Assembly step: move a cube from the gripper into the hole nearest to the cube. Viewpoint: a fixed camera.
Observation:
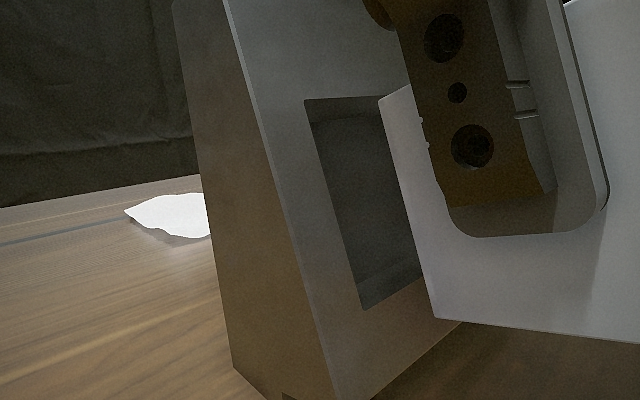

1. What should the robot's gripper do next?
Move the cube 5.0 mm up in the image and 9.3 mm closer to the camera. Then guide it straight in.

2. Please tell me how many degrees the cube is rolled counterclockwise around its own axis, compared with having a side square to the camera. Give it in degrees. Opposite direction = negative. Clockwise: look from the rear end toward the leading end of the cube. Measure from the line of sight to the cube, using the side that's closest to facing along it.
4.6
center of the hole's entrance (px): (404, 183)
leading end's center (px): (465, 187)
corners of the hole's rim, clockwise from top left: (302, 99), (433, 92), (476, 243), (363, 312)
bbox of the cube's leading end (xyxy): [374, 94, 530, 319]
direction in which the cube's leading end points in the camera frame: [-0.59, 0.16, 0.79]
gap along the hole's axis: 12.3 mm
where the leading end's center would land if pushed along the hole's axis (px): (427, 195)
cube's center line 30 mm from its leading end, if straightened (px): (599, 158)
